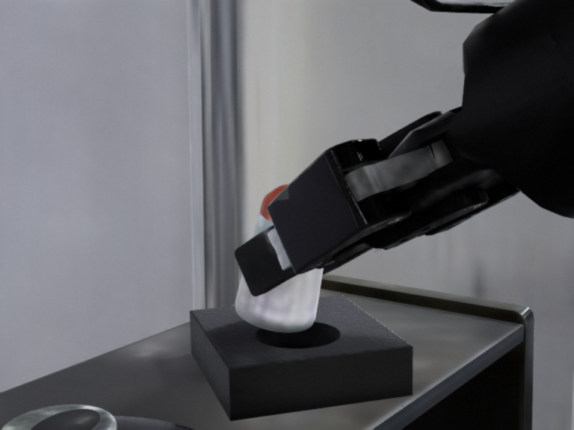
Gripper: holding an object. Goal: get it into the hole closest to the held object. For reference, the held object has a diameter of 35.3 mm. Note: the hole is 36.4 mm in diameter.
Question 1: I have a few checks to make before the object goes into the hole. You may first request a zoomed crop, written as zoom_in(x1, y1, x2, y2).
zoom_in(200, 180, 400, 380)
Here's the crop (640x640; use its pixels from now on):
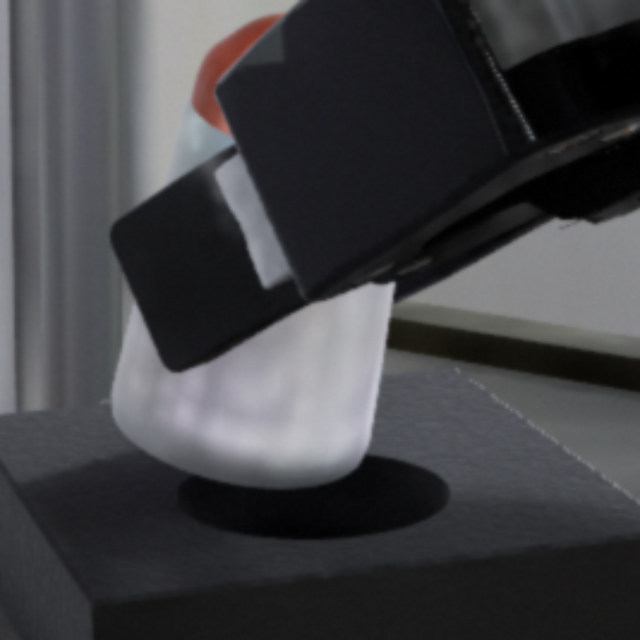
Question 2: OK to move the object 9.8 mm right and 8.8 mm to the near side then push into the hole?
Not yet. Tilt the object's rear end 11.8° left and 8.9° to the far side, pivoting on its lower end. Then make that move, and push it straight in.
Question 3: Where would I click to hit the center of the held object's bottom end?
[238, 428]
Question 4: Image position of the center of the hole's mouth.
[312, 493]
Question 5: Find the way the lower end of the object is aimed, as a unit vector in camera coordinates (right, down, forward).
[-0.19, 0.93, 0.33]
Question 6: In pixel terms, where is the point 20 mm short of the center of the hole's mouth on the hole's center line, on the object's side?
[310, 347]
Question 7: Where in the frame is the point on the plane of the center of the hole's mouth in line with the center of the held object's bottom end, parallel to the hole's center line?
[239, 474]
